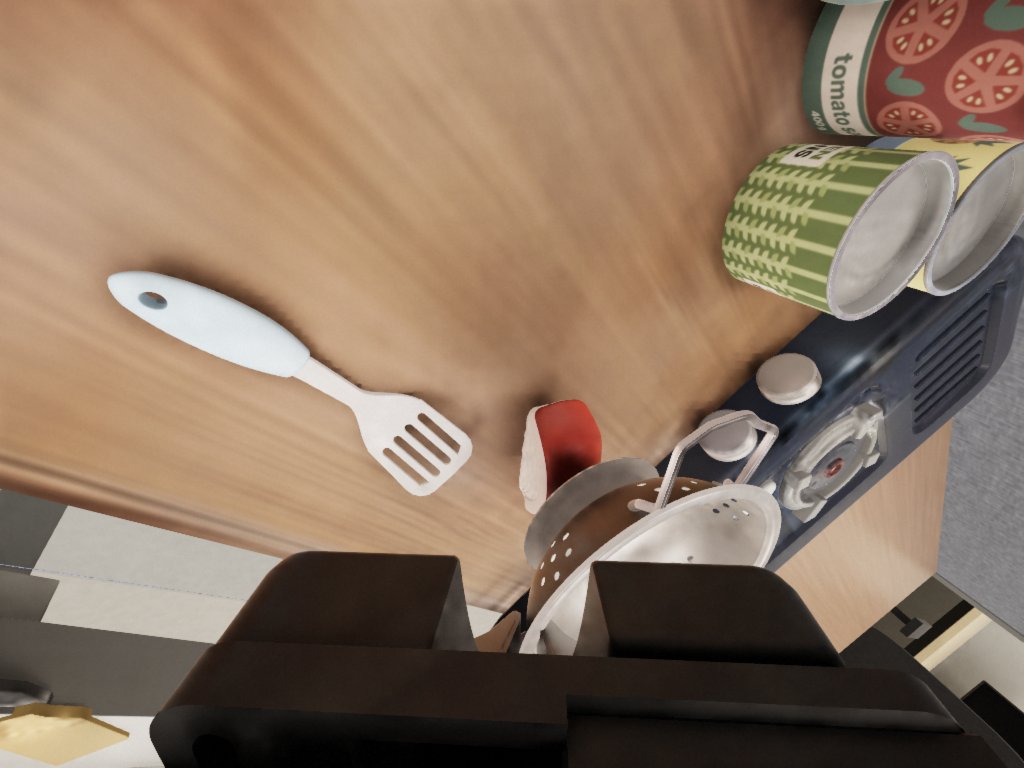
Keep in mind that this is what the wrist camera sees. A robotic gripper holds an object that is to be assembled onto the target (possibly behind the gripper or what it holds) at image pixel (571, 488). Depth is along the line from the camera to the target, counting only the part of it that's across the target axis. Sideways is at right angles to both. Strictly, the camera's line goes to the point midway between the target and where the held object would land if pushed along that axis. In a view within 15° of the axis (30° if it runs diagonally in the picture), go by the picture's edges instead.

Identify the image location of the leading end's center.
(594, 518)
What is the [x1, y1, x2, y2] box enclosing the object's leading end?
[523, 456, 658, 573]
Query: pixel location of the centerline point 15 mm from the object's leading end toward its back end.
(617, 548)
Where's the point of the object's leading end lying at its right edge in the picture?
(656, 471)
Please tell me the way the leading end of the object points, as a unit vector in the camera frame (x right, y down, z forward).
[-0.39, -0.50, 0.77]
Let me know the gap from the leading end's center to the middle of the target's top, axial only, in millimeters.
19.8 mm
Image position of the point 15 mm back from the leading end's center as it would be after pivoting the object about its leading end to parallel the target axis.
(617, 548)
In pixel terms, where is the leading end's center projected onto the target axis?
(597, 523)
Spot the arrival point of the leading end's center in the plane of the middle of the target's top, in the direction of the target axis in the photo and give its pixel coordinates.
(568, 483)
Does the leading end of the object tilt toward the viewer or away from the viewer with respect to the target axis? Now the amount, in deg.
0 deg
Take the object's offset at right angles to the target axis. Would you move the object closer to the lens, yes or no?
No
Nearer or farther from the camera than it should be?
nearer
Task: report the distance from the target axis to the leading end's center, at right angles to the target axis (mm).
4.2 mm
